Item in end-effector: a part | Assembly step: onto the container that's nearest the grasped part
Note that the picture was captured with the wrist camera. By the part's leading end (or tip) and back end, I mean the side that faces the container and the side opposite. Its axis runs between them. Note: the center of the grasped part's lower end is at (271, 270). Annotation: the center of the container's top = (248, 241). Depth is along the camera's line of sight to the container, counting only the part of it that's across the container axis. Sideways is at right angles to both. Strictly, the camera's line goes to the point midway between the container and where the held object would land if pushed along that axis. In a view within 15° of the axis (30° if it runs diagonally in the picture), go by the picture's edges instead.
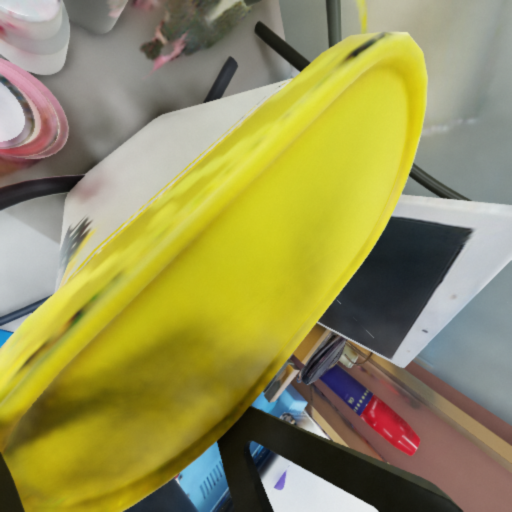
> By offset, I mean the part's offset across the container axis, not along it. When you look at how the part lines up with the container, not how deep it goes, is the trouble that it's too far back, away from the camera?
No

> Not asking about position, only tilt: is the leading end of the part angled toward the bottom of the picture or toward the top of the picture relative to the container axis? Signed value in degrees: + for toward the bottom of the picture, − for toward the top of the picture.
-1

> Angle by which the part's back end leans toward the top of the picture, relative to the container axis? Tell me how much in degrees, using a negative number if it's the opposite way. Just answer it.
-1

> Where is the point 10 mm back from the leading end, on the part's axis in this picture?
(292, 284)

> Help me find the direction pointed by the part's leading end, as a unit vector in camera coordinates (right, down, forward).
[-0.64, -0.43, 0.64]

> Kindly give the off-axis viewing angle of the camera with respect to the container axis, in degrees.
46 deg

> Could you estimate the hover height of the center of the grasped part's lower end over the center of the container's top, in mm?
24.5 mm

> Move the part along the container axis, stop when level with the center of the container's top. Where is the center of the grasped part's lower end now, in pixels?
(233, 244)
